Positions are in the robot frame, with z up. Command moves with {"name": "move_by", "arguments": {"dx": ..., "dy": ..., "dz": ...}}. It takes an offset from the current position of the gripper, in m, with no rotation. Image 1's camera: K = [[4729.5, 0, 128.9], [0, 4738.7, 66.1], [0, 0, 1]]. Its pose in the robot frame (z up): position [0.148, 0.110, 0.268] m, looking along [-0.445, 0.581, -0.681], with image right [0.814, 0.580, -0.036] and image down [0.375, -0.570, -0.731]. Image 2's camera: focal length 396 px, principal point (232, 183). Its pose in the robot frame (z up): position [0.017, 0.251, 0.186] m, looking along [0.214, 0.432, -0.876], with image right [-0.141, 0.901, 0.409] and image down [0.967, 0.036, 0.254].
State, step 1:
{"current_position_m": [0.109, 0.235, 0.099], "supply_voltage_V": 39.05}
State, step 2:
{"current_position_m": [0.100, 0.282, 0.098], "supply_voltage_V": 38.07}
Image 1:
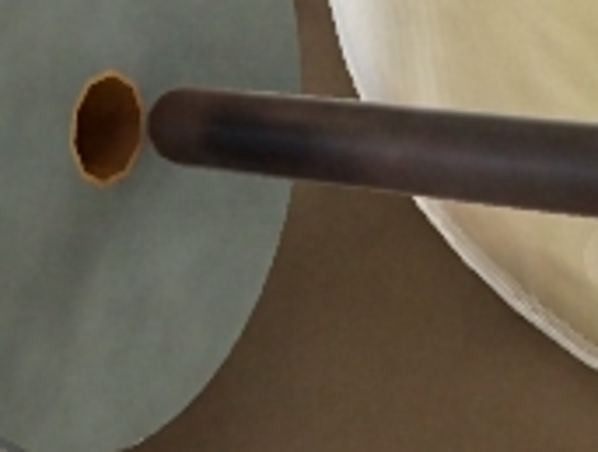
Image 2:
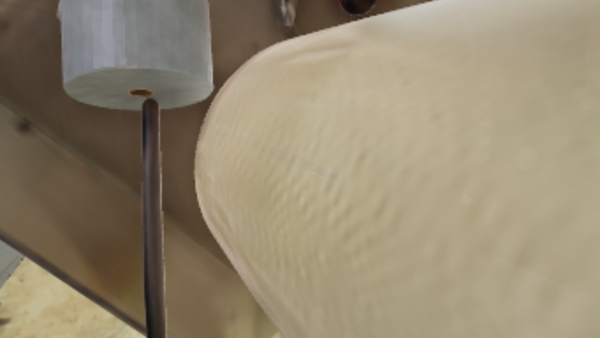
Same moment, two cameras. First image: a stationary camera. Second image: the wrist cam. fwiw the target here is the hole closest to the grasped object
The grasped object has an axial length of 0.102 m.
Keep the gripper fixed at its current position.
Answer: {"name": "move_by", "arguments": {"dx": 0.000, "dy": 0.000, "dz": 0.000}}
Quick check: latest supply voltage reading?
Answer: 38.07 V
